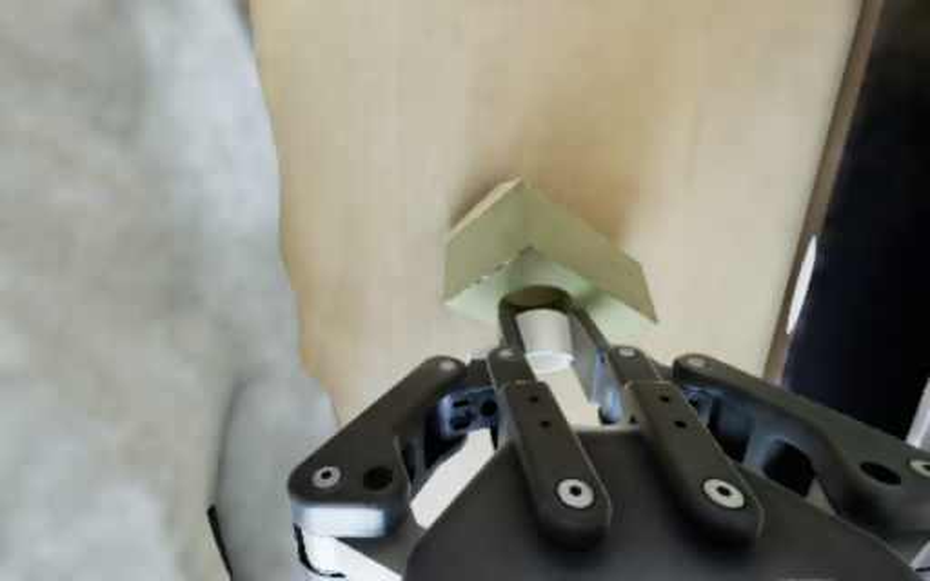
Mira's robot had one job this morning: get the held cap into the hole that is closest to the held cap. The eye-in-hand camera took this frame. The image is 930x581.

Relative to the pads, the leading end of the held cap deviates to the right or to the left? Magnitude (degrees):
1° left

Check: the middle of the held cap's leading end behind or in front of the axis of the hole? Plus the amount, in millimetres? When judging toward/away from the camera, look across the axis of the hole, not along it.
7.3 mm behind

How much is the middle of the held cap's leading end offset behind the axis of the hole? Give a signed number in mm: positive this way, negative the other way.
7.3

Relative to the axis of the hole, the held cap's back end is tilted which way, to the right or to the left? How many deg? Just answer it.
0°

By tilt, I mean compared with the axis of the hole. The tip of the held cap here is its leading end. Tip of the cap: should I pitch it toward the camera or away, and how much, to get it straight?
Away, 6°

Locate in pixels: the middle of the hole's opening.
(535,306)

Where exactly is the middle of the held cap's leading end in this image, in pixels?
(536,321)

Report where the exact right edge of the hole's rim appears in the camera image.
(573,302)

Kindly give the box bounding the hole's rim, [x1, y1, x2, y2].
[497, 284, 573, 324]

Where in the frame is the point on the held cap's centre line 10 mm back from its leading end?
(539,343)

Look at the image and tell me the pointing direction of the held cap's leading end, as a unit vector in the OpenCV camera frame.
[-0.02, -0.88, 0.48]

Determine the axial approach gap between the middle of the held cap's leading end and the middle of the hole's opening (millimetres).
3.2

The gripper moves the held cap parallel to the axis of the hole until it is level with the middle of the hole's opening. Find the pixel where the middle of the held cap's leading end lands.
(536,315)
